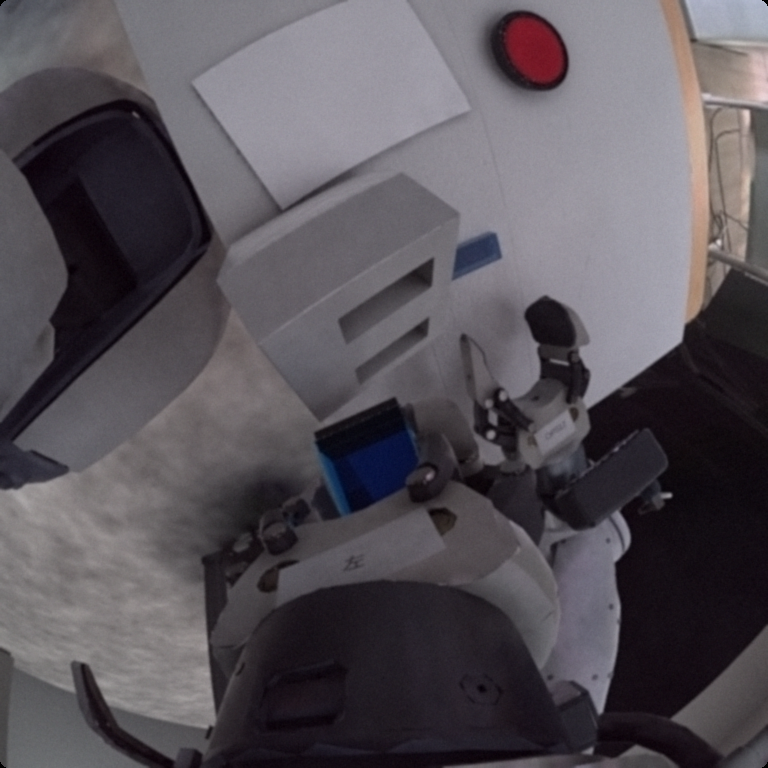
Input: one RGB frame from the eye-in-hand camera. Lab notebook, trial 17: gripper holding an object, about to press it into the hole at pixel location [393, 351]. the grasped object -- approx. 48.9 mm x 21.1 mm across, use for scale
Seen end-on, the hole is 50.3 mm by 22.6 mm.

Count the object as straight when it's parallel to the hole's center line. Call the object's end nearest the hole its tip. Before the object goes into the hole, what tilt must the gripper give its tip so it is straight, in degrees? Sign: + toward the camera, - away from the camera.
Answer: +13°
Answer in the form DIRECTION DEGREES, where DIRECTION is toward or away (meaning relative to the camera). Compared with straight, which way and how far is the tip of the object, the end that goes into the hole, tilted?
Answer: away 13
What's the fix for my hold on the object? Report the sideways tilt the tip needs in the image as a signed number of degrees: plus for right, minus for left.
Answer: -14°
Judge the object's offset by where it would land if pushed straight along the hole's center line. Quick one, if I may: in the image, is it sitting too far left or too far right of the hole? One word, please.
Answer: left
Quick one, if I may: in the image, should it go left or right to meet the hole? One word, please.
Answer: right
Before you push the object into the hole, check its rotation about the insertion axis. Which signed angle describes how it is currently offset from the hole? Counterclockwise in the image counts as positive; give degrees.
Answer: +4°
